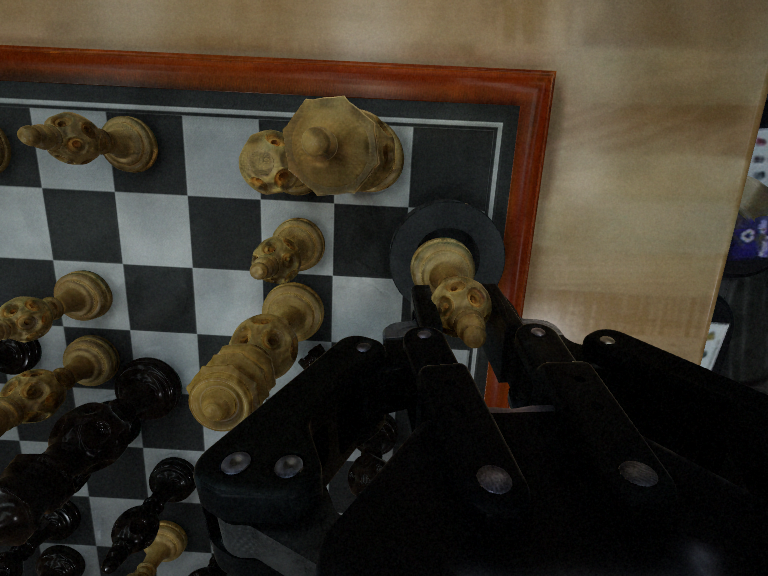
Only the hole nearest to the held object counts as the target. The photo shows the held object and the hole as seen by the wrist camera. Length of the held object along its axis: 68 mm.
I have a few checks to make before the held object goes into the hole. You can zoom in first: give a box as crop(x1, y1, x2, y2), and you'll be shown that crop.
crop(330, 180, 520, 370)
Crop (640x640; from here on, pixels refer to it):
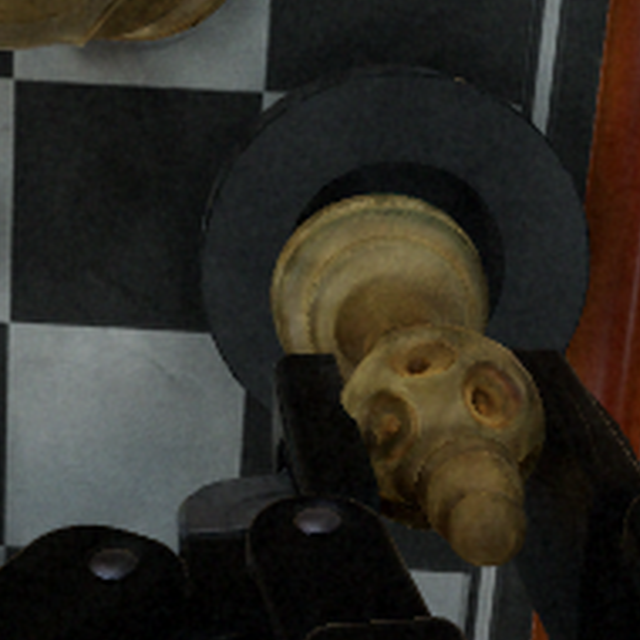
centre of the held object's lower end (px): (373, 292)
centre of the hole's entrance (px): (394, 270)
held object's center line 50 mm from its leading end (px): (451, 458)
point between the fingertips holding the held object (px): (413, 428)
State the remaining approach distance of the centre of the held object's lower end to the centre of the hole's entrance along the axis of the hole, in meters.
Can't tell exactly when looking along the axis: about 0.0060 to 0.0290 m. A side view would settle it.
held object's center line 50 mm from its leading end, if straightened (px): (421, 396)
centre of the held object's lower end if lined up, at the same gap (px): (412, 302)
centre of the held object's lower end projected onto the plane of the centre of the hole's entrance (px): (359, 261)
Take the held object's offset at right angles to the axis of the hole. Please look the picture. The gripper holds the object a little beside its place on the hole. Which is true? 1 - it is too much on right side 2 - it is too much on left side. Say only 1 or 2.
2
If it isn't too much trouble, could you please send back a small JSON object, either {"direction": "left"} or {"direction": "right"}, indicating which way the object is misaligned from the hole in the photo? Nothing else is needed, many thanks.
{"direction": "left"}
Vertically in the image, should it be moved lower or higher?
Lower
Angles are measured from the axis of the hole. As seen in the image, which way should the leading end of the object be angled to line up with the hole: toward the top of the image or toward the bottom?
bottom
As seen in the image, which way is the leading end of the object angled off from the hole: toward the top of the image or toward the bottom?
top
